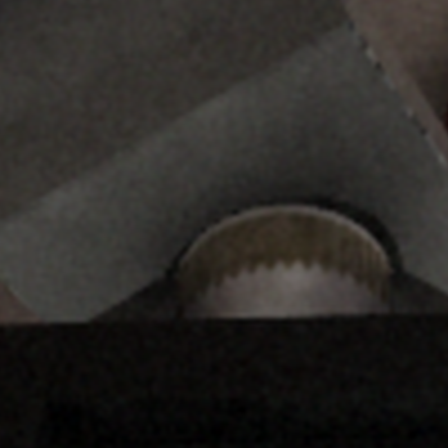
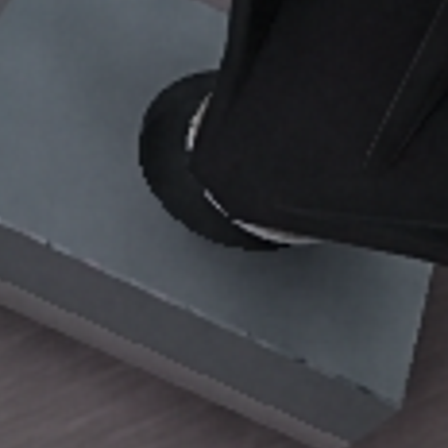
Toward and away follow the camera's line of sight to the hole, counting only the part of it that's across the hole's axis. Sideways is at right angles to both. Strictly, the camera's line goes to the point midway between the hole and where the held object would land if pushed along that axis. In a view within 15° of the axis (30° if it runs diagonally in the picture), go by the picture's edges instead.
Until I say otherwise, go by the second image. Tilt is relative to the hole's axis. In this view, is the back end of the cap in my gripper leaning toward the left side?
No
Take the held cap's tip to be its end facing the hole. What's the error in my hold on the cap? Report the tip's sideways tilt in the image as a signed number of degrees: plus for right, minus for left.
-4°
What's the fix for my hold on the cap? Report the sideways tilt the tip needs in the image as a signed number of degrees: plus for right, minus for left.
4°
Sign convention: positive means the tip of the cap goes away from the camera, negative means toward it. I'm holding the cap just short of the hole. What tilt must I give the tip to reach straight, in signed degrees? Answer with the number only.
7
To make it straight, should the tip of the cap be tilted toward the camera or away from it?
The tip should be tilted 7° away from the camera.
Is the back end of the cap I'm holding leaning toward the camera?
No.
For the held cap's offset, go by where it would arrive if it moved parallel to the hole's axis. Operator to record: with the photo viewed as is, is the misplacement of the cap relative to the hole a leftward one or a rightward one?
Rightward
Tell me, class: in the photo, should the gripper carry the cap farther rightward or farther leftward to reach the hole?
It should carry it farther leftward.
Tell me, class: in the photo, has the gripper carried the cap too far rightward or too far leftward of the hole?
It has carried it too far rightward.
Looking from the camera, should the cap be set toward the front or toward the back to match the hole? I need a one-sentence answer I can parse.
It should be set toward the back.
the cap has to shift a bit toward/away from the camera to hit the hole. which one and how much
away, 1.8 mm
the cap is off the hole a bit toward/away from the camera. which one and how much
toward, 1.8 mm
